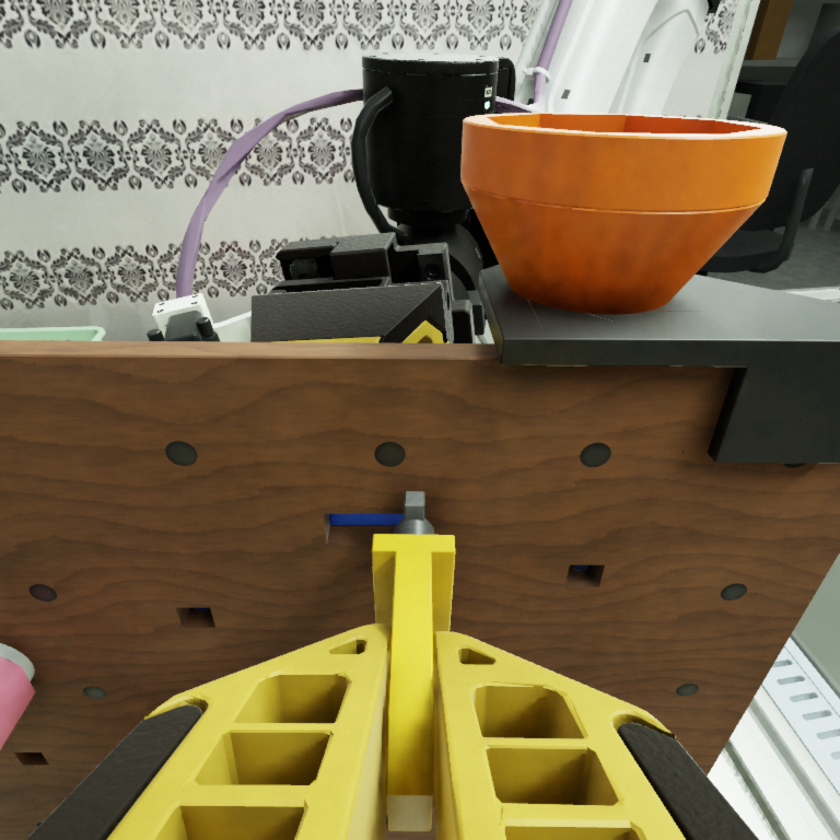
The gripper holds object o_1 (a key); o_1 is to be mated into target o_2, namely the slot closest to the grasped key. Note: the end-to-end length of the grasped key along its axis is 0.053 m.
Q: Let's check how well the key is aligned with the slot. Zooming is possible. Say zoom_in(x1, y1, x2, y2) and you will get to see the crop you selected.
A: zoom_in(100, 350, 590, 840)
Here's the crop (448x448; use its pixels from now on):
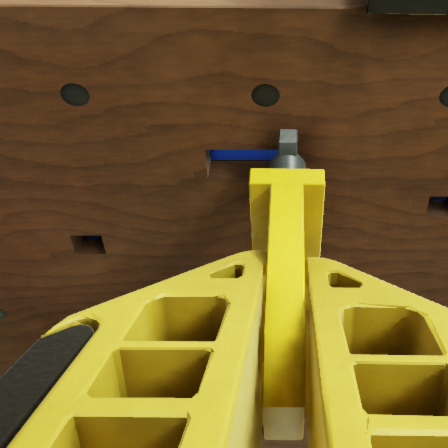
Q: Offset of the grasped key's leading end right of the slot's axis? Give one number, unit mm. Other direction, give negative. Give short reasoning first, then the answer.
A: Leading end at x=287, y=154, slot at x=245, y=164
Gap along the axis ≈ 2.1 mm
Pushed straight in, it lands at x=287, y=147
Its miss has a component of 41.9 px right
Scale that way ≈ 4.35 px/mm
Offset = 41.9 / 4.35 = 9.6 mm
Answer: 9.6
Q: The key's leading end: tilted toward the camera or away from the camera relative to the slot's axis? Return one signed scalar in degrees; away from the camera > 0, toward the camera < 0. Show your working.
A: If it were straight, the key would be seen about 43° from end-on
It's seen about 46° from end-on
Its tail end leans 46 - 43 = 3° away from the camera, so its leading end points toward the camera
Answer: -3
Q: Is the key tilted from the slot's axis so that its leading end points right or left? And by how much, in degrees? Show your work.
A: Leading end at x=287, y=154
50 mm back along its center line: x=283, y=402
If it were straight, that would be at x=289, y=394
The difference has a component of 5.2 px left
At about 6.82 px/mm, that's 5.2 / 6.82 = 0.8 mm
Its tail end leans asin(0.8 / 50) = 1° that way, so its leading end points right
Answer: 1° right
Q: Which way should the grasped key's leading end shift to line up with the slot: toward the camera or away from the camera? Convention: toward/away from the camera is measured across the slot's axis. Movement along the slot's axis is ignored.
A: Away
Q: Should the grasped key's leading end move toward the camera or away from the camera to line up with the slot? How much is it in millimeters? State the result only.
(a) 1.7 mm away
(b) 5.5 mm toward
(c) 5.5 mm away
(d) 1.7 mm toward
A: c
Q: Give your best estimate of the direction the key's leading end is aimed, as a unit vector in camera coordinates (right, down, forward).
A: [0.00, -0.60, 0.80]
